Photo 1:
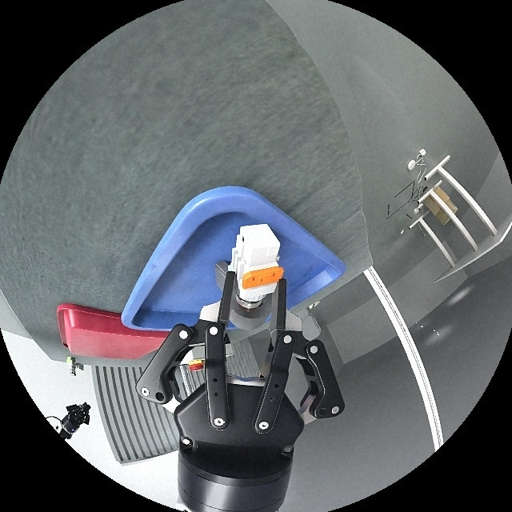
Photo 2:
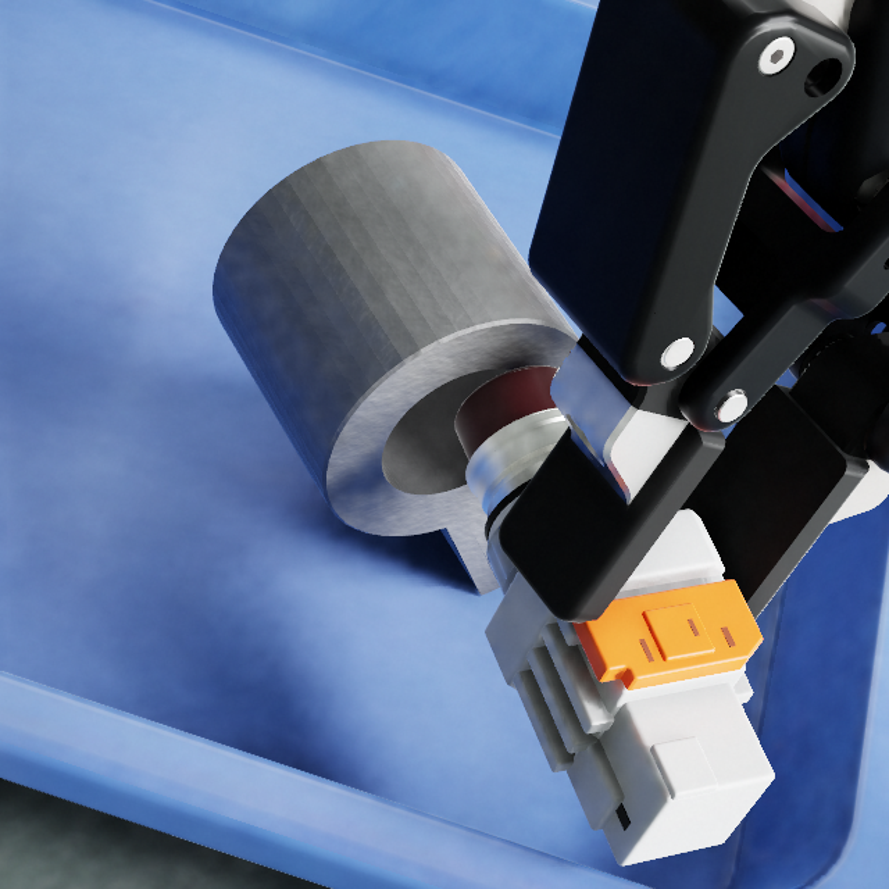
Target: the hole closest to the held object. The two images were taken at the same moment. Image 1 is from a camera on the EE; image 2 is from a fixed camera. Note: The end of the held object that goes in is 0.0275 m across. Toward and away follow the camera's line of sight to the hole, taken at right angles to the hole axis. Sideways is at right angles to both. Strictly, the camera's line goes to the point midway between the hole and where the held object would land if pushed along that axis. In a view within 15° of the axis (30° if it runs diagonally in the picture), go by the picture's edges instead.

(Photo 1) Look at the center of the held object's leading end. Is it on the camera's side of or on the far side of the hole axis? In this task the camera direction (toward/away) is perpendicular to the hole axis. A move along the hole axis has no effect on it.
Camera's side
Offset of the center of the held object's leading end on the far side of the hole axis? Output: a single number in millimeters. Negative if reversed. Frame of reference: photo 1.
-10
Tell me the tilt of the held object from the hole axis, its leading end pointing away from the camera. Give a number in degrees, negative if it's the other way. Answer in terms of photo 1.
-9
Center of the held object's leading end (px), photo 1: (248, 302)
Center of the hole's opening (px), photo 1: (251, 294)
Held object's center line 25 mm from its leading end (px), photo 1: (251, 287)
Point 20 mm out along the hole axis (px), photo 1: (254, 285)
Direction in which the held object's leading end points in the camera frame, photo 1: [-0.13, 0.71, 0.69]
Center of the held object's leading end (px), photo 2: (511, 400)
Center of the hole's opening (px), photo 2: (460, 433)
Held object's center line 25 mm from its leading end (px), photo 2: (567, 523)
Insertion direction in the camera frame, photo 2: [-0.44, -0.70, 0.56]
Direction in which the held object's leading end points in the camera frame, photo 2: [-0.35, -0.80, 0.49]
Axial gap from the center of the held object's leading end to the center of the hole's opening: 2 mm
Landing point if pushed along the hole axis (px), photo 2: (506, 393)
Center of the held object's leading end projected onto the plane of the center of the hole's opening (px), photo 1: (248, 303)
